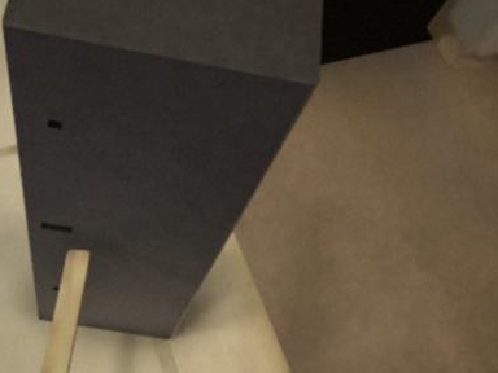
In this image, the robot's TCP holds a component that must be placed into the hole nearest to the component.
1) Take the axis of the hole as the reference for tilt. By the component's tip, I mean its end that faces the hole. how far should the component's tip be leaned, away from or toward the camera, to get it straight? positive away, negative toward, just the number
-4°

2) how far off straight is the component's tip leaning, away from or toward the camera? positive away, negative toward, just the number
+4°

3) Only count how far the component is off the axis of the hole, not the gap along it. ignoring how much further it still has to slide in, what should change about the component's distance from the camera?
make it closer

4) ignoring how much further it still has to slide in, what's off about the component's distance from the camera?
it's too far

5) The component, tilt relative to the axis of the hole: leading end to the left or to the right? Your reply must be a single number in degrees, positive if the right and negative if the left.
0

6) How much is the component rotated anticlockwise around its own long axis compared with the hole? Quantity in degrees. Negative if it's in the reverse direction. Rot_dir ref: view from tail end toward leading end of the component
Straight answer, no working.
13

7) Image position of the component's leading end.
(79, 251)

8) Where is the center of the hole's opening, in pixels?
(56, 227)

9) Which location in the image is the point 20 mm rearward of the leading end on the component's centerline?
(61, 340)

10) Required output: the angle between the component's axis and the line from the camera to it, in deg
66°

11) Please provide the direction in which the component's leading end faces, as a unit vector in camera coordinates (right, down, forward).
[0.10, -0.86, 0.51]

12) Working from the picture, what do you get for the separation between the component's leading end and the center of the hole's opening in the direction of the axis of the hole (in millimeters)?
3.8 mm

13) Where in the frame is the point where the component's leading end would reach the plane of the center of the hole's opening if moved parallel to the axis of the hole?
(82, 235)

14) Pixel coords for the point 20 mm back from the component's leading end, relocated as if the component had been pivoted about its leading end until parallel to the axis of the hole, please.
(61, 342)
